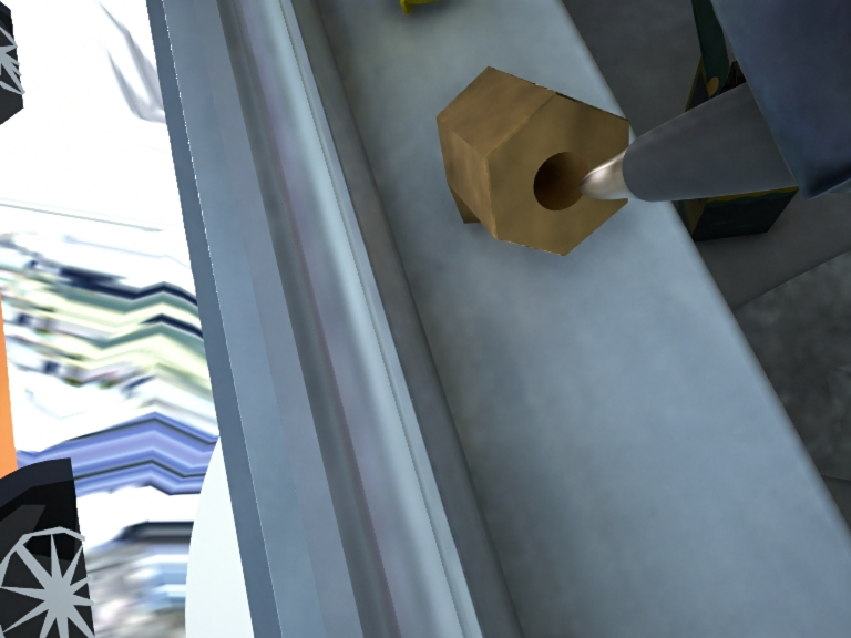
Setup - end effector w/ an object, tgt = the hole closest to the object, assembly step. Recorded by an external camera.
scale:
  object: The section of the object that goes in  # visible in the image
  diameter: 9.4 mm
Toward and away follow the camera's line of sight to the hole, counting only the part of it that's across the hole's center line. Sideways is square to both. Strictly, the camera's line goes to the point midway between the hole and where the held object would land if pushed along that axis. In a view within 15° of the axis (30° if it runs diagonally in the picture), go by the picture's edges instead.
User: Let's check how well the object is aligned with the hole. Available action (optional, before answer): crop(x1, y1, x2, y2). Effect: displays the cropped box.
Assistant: crop(500, 60, 770, 330)
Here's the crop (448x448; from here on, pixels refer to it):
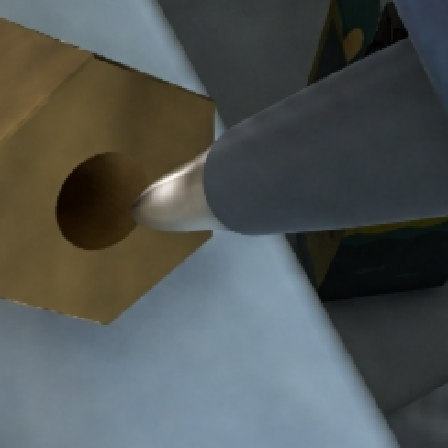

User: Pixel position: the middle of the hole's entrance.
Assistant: (102, 202)

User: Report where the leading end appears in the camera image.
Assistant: (145, 211)

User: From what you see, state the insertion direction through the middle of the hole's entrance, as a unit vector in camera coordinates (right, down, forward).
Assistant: [-0.23, -0.51, 0.83]

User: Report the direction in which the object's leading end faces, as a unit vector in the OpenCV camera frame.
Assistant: [-0.13, -0.11, 0.99]

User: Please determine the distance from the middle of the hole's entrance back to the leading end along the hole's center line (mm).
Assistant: 10.3 mm

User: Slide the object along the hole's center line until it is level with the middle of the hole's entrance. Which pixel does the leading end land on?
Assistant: (106, 185)

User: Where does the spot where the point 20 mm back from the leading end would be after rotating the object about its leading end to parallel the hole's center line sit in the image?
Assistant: (242, 275)

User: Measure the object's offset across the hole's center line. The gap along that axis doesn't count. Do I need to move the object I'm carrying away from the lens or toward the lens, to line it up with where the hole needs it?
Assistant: I need to move it away from the lens.

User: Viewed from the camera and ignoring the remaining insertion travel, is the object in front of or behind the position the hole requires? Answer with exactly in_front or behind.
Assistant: in_front

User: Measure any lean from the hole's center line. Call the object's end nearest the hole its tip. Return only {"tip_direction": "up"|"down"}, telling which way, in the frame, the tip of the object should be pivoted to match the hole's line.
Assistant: {"tip_direction": "up"}

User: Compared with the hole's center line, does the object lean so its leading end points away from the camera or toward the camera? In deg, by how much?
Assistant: away, 18°

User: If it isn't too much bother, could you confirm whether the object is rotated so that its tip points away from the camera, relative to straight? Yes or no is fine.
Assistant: Yes
